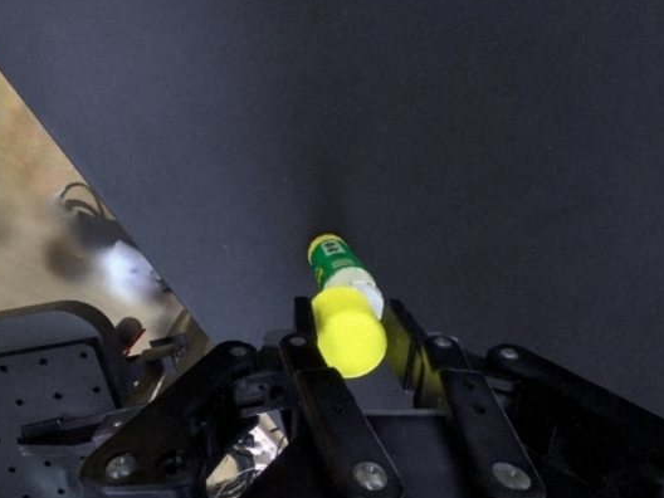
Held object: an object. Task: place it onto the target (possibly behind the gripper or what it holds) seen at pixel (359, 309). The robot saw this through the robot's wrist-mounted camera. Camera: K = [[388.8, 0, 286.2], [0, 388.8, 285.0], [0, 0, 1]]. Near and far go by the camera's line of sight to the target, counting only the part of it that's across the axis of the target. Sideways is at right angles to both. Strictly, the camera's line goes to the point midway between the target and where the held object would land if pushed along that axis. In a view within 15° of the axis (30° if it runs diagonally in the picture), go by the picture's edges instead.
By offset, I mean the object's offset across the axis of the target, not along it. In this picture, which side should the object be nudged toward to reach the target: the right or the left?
It should be nudged toward the right.
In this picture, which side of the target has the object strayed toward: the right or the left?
It has strayed toward the left.
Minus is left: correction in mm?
10.3 mm
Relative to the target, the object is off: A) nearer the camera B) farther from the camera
A
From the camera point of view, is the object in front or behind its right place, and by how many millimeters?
In front, 6.3 mm
